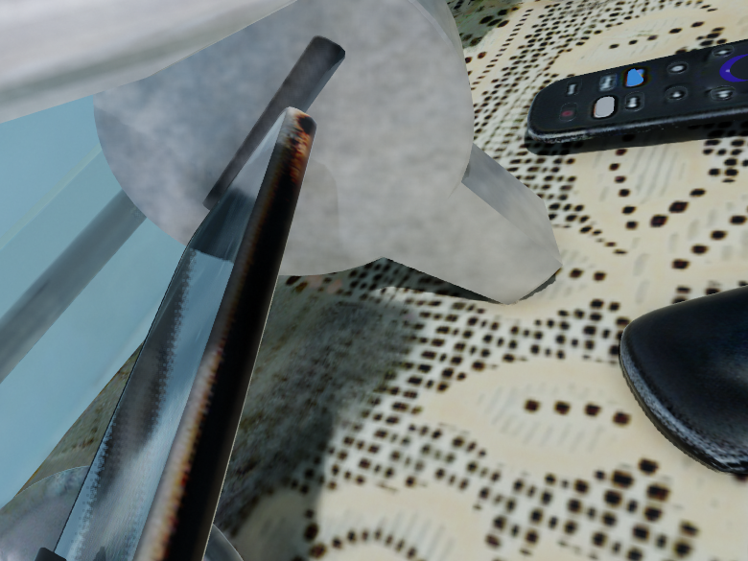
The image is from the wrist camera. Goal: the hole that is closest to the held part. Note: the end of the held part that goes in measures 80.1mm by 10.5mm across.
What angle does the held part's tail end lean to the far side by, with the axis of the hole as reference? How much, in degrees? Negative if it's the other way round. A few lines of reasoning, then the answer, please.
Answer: If it were straight, the held part would be seen about 37° from end-on
It's seen about 41° from end-on
Its tail end leans 41 - 37 = 4° to the far side, so its leading end points to the near side
Answer: 4

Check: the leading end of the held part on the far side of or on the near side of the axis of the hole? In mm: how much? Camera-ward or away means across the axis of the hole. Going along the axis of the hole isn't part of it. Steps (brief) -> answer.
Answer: Leading end at (246, 183), hole at (266, 137)
Gap along the axis ≈ 13.9 mm
Pushed straight in, it lands at (253, 161)
Its miss has a component of 26.6 px to the far side
Scale that way ≈ 2.41 px/mm
Offset = 26.6 / 2.41 = 11.0 mm
Answer: Far side, 11.0 mm

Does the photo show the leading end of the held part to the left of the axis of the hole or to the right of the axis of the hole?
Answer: Left

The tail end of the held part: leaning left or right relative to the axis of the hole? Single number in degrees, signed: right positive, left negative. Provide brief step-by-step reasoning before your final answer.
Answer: Leading end at (246, 183)
50 mm back along its center line: (205, 294)
If it were straight, that would be at (212, 287)
The difference has a component of 5.0 px left
At about 3.65 px/mm, that's 5.0 / 3.65 = 1.4 mm
Its tail end leans asin(1.4 / 50) = 2° that way, so its leading end points right
Answer: -2
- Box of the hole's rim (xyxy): [206, 35, 339, 217]
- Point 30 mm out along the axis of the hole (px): (250, 187)
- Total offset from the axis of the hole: 11.2 mm
